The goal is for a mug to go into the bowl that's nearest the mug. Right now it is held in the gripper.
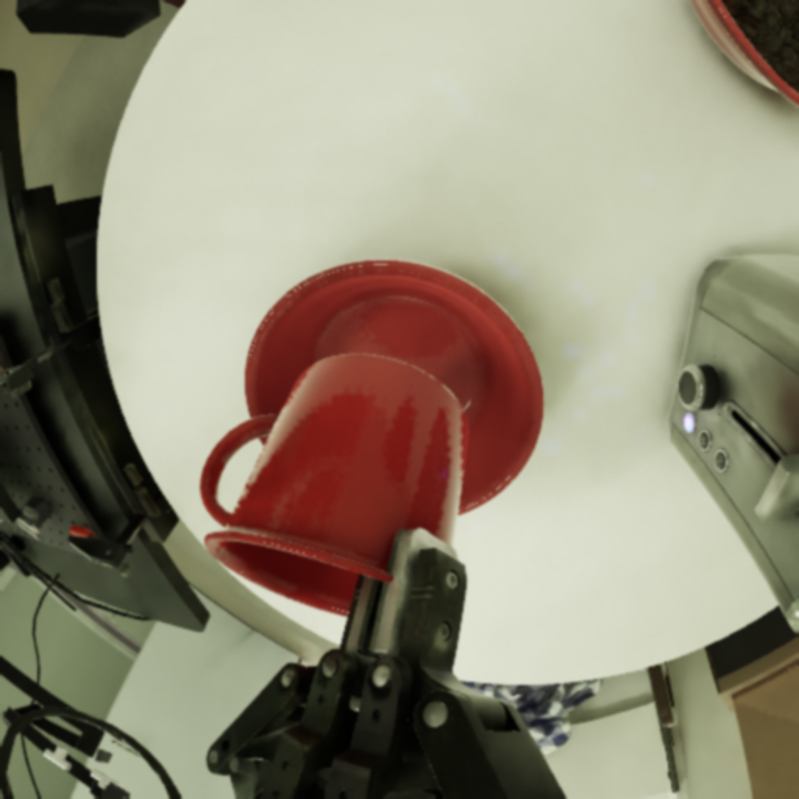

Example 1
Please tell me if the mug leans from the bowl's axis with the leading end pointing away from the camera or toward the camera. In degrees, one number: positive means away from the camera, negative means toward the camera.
-20
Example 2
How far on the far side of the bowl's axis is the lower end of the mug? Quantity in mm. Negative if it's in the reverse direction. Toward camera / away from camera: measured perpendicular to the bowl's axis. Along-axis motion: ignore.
-17.6
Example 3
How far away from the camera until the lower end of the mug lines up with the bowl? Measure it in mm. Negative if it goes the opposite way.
17.6
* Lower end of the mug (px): (380, 416)
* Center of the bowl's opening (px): (386, 417)
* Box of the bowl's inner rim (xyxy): [251, 271, 536, 520]
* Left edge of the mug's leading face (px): (298, 390)
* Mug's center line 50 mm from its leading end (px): (348, 516)
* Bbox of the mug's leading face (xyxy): [298, 351, 467, 464]
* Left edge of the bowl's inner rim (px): (250, 373)
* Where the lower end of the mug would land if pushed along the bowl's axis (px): (389, 388)
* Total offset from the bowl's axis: 17.9 mm
